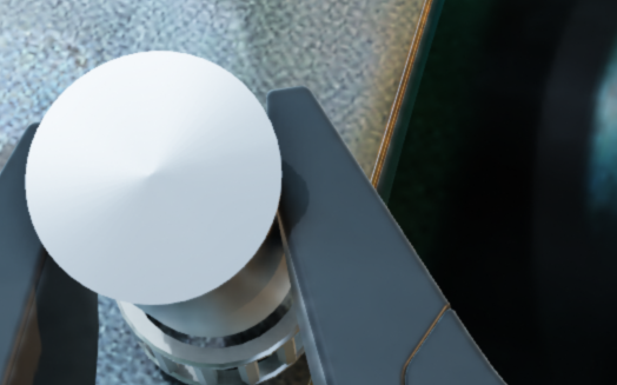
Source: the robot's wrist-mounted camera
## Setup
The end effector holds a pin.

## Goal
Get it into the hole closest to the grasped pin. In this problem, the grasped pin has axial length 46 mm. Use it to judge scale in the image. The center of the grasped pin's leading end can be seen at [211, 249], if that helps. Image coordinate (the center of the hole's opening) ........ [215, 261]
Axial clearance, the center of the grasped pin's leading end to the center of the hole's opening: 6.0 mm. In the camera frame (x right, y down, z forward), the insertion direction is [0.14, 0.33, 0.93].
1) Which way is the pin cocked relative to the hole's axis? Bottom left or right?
right

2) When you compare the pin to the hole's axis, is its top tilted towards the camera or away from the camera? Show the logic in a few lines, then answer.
If it were straight, the pin would be seen about 18° from end-on
It's seen about 10° from end-on
Its top leans 18 - 10 = 8° towards the camera, so its bottom points away from the camera
Final answer: towards
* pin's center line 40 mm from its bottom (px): [161, 187]
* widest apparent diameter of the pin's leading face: 177 px
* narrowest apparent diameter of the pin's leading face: 174 px
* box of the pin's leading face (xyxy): [123, 162, 300, 337]
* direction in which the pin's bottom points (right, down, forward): [0.16, 0.18, 0.97]
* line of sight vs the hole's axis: 17°
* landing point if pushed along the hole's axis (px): [215, 264]
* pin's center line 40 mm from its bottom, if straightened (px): [170, 117]
